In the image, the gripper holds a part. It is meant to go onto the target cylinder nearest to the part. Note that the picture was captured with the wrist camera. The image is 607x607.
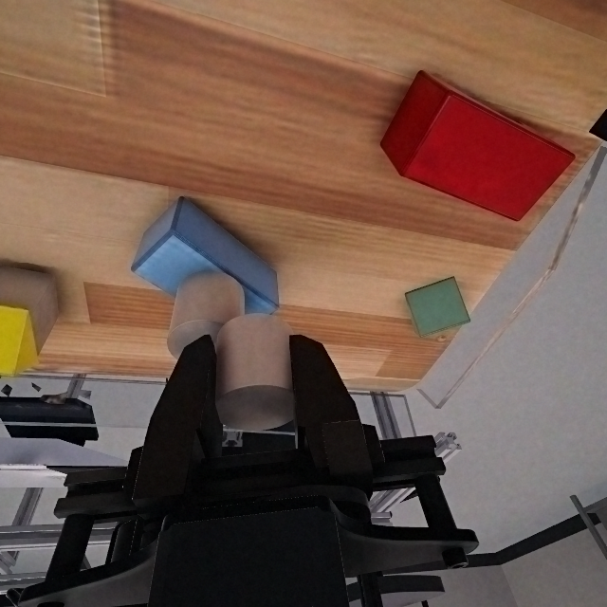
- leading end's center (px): [256, 338]
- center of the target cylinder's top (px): [206, 346]
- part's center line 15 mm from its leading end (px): [257, 372]
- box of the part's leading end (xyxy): [217, 312, 293, 361]
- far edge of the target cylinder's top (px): [206, 369]
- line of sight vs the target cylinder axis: 50.3°
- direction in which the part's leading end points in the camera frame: [-0.11, -0.70, 0.70]
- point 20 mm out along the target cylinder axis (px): [201, 391]
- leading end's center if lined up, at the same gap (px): [205, 351]
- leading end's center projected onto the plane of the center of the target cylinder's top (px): [256, 334]
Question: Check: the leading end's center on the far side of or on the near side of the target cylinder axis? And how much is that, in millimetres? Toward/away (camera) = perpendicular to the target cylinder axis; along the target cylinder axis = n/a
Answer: 7.9 mm to the near side
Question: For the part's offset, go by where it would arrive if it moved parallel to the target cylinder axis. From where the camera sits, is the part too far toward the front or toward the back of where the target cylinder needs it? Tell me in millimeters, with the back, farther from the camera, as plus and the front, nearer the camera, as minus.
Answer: -7.9 mm
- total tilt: 1.2°
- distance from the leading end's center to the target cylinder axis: 20.0 mm
